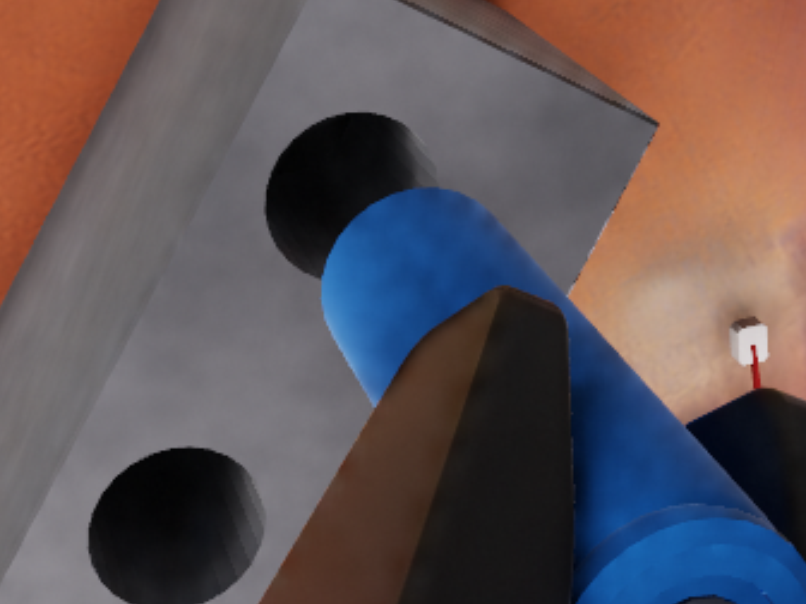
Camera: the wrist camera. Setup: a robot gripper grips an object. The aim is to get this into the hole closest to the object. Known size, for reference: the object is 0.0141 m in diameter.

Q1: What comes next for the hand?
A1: Move the object 1.8 mm to the right and 2.9 mm toward the bottom of the picture. Then guide it straight in.

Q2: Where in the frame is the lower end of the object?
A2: [415, 277]

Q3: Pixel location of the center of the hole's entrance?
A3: [353, 197]

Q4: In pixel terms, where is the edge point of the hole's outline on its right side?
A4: [439, 188]

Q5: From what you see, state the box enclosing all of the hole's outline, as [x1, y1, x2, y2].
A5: [265, 112, 438, 282]

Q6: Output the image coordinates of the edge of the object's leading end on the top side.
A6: [414, 183]

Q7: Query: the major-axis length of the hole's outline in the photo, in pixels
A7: 180 px

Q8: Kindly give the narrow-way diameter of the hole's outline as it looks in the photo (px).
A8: 162 px

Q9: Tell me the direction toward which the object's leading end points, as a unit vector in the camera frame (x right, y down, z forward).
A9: [-0.33, -0.23, 0.92]

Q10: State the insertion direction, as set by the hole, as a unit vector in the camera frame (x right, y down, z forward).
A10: [-0.32, -0.21, 0.92]

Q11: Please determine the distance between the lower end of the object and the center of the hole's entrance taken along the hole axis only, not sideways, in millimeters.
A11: 26.0 mm

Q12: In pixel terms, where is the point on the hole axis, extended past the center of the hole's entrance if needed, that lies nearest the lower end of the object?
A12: [440, 312]

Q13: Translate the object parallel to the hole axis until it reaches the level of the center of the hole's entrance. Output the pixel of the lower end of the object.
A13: [331, 167]
